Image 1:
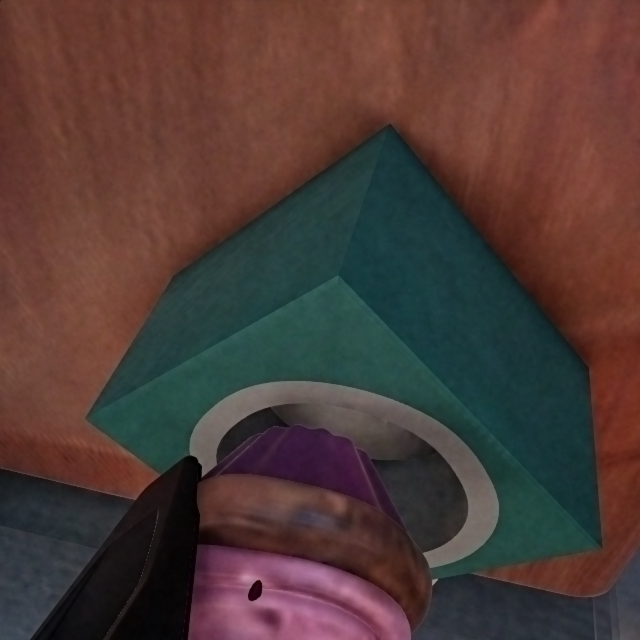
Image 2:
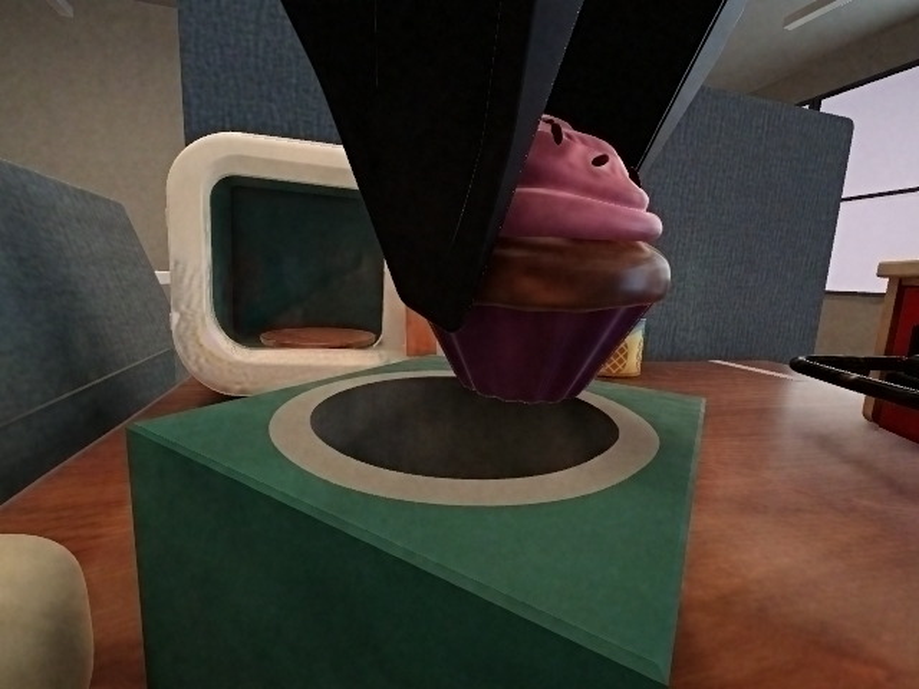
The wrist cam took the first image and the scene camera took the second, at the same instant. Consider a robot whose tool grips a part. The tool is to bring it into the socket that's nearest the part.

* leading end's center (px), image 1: [309, 461]
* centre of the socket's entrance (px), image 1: [339, 489]
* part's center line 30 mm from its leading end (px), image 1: [280, 605]
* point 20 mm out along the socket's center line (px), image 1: [318, 572]
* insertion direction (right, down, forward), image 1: [0.23, -0.67, 0.71]
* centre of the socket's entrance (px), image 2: [464, 410]
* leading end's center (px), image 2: [519, 383]
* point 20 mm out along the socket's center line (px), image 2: [469, 309]
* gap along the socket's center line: 4 mm
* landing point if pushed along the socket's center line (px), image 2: [518, 399]
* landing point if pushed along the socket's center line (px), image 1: [313, 447]
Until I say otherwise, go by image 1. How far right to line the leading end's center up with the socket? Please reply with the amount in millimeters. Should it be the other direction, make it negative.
+8
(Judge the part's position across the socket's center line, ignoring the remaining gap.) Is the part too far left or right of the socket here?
left
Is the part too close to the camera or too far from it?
Too close
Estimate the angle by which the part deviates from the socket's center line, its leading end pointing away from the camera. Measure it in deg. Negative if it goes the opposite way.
0
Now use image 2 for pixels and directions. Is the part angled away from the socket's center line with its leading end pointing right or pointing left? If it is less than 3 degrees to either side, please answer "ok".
ok
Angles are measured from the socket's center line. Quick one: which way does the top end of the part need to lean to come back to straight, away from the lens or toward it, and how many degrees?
Away from the lens, 4°
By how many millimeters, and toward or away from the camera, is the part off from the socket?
11 mm away from the camera.
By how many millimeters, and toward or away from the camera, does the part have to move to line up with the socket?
11 mm toward the camera.
